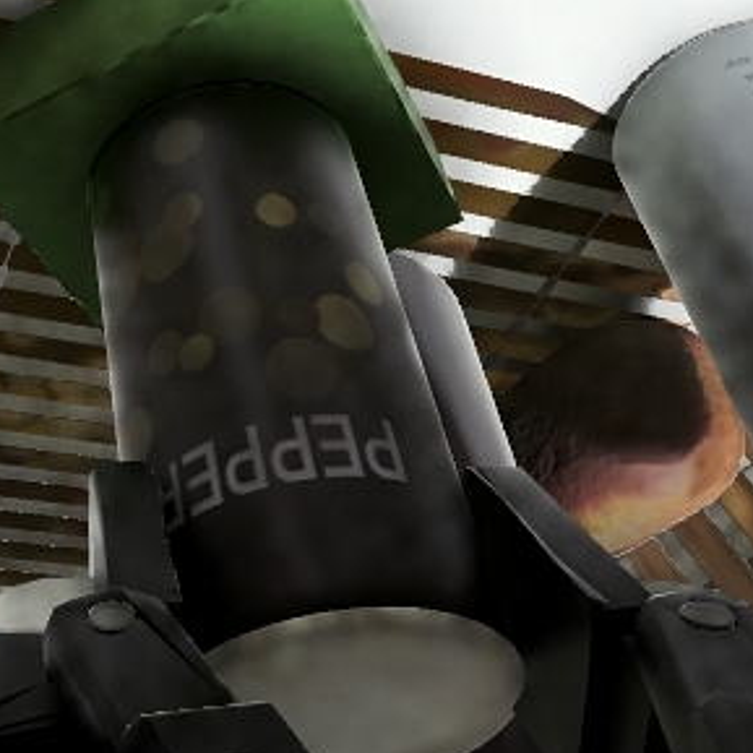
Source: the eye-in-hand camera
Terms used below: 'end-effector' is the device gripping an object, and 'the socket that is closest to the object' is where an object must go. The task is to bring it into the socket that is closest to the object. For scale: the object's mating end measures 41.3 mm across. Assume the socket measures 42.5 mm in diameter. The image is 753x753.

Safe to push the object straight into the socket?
No. Shift the object 2 mm further from the camera. Then slide it straight in.
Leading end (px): (218, 180)
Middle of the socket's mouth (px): (219, 186)
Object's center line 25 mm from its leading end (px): (245, 295)
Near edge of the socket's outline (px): (197, 81)
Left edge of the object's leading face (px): (93, 208)
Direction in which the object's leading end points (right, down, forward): [-0.07, -0.71, 0.71]
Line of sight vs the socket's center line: 42°
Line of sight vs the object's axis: 43°
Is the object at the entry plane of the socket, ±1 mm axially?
Yes
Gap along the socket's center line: 1 mm
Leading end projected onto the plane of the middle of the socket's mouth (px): (218, 176)
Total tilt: 1°
